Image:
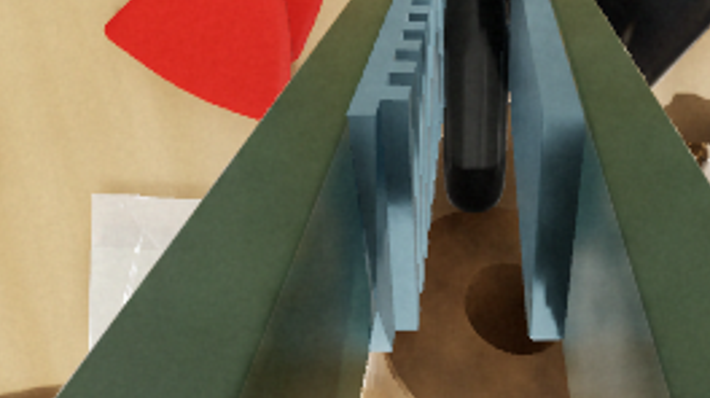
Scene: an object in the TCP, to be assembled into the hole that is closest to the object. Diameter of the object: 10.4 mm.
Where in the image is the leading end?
[474, 197]

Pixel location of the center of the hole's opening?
[514, 305]

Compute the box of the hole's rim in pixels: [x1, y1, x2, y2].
[463, 263, 564, 354]

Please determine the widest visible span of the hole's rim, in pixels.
106 px

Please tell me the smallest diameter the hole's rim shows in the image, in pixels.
86 px

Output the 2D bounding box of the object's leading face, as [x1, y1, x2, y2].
[446, 179, 502, 218]

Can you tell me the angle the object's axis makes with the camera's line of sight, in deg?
48°

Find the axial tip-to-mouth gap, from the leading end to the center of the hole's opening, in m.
0.0032 m

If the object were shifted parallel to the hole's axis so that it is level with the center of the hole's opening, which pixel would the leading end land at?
[471, 212]

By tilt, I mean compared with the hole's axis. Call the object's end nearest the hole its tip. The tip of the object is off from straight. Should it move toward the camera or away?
toward

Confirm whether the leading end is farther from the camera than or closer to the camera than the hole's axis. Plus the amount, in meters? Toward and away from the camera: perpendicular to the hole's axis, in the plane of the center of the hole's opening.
farther, 0.0154 m

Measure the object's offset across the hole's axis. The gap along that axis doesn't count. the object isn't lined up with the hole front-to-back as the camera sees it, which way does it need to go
forward, toward the camera

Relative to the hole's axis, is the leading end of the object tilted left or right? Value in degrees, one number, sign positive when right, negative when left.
+10

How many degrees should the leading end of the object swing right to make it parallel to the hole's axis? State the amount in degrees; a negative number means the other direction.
-10
